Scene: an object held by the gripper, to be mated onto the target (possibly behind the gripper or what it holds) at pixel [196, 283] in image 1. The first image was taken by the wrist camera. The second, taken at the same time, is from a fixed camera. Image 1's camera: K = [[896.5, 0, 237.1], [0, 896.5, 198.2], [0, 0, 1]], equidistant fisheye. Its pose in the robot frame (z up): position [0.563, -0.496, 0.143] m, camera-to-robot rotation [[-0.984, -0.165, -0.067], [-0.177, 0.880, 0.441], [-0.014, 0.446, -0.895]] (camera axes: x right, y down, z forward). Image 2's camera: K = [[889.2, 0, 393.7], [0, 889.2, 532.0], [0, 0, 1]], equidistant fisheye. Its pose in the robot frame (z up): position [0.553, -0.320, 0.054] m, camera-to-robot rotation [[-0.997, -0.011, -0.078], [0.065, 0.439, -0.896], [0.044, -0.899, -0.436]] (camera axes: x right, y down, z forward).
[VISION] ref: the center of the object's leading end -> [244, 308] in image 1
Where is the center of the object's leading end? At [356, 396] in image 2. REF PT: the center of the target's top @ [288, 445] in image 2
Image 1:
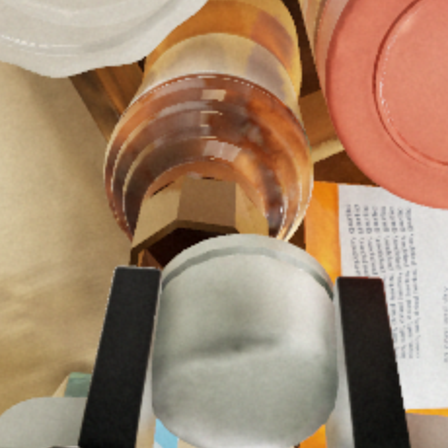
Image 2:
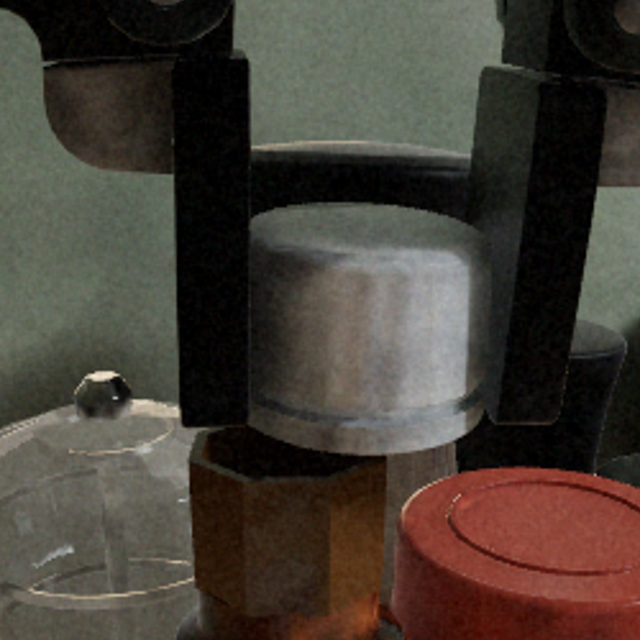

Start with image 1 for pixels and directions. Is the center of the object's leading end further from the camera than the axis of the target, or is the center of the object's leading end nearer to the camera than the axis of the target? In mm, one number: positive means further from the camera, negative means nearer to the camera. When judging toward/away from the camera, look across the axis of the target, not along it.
0.4
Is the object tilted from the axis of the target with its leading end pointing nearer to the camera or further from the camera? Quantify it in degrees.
7.3 deg nearer
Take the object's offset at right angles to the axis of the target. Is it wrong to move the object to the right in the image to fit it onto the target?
Yes
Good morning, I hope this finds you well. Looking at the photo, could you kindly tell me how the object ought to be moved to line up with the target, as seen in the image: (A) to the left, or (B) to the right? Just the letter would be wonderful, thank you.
A
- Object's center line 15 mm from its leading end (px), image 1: [243, 375]
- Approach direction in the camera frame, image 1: [0.01, -0.45, 0.90]
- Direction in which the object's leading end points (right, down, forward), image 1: [0.01, -0.56, 0.83]
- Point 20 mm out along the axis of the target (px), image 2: [289, 276]
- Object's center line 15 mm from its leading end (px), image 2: [365, 272]
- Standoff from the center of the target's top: 6.0 mm
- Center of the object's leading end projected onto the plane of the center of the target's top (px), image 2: [355, 444]
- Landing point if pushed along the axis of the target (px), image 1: [244, 288]
